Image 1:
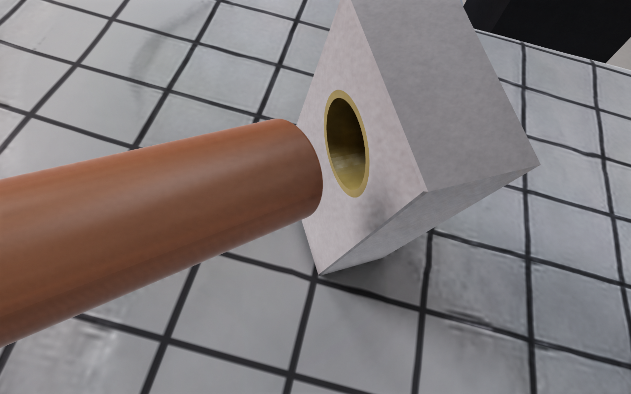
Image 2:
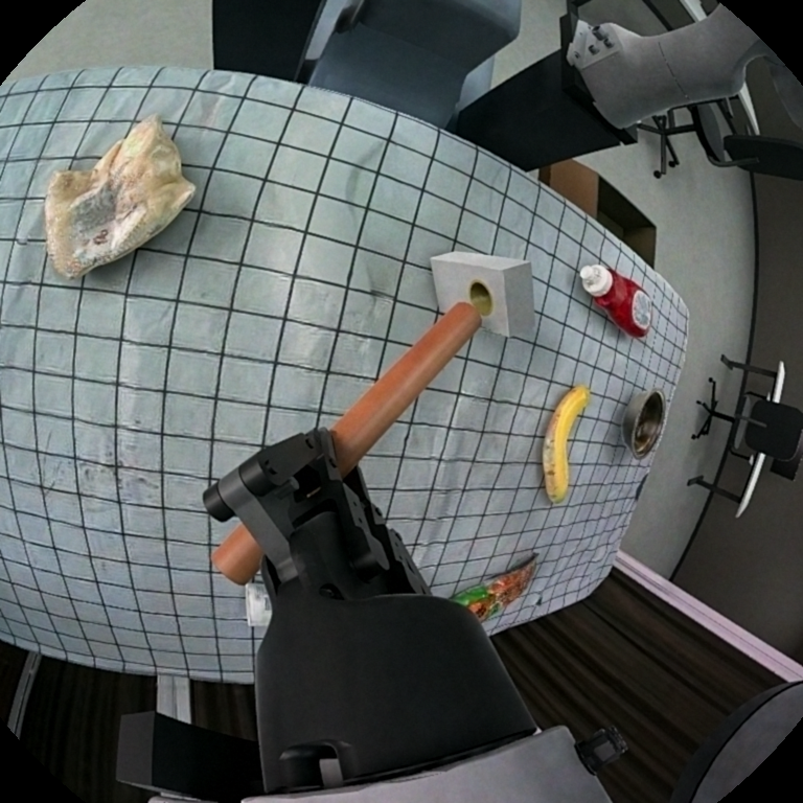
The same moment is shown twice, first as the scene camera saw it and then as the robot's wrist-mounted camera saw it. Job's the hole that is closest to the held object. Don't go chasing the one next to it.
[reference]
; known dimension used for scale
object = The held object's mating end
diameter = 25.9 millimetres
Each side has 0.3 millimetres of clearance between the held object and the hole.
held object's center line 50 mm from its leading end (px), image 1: [74, 238]
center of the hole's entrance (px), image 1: [344, 144]
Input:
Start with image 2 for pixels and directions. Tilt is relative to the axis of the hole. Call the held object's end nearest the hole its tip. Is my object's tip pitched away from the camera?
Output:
Yes.
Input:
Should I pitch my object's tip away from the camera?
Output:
No.
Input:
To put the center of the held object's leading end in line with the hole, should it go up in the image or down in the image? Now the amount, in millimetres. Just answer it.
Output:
up, 9.5 mm
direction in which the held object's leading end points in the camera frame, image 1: [0.73, -0.29, 0.61]
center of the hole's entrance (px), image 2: [480, 297]
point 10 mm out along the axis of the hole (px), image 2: [470, 301]
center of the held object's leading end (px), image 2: [468, 315]
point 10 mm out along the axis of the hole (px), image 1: [311, 151]
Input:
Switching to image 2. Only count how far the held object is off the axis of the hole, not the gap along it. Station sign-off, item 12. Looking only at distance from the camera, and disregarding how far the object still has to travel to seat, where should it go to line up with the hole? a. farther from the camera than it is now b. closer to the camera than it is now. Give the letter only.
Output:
a
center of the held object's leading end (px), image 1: [289, 168]
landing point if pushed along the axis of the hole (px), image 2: [487, 308]
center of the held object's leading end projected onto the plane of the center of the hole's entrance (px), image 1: [360, 154]
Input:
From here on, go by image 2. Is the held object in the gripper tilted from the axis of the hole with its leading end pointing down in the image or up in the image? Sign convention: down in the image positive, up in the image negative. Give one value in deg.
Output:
-19
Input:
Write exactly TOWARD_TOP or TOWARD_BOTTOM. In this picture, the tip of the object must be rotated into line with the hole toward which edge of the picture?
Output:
TOWARD_BOTTOM
